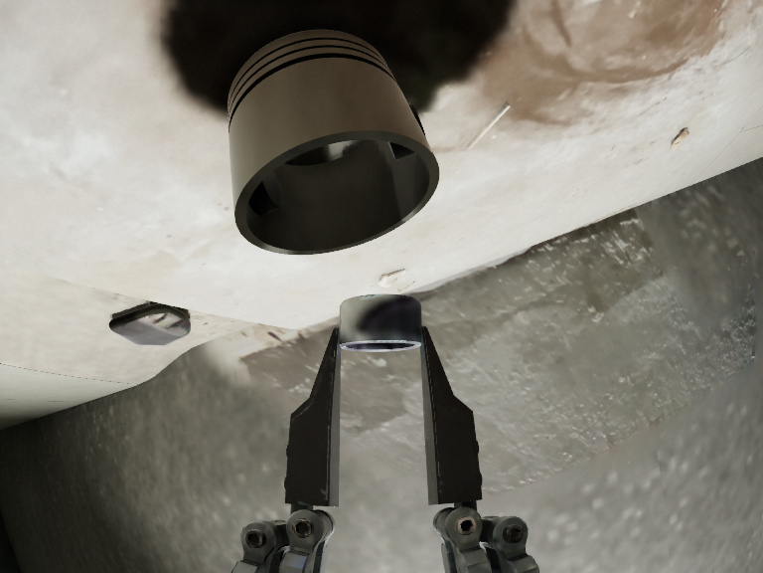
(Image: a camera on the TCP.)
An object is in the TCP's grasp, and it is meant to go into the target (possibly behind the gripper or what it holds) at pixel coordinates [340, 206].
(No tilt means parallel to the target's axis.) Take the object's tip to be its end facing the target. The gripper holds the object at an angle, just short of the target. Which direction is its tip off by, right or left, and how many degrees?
Right, 15 degrees

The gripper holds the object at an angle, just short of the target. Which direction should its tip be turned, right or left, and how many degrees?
Left, 15 degrees

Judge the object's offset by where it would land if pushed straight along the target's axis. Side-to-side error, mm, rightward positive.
3 mm

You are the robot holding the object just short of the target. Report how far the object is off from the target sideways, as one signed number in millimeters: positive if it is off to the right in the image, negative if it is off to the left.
+3 mm

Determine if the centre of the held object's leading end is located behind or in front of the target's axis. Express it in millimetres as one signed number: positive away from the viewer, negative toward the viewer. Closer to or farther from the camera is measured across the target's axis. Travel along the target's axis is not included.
35
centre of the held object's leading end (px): x=380, y=304
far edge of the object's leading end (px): x=382, y=313
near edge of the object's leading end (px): x=377, y=293
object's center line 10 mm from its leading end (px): x=380, y=331
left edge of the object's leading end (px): x=339, y=305
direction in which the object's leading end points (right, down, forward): [-0.02, -0.96, 0.29]
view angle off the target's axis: 59°
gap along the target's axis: 23 mm
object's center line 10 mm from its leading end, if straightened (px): x=388, y=330
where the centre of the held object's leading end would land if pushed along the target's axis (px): x=363, y=248
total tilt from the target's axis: 15°
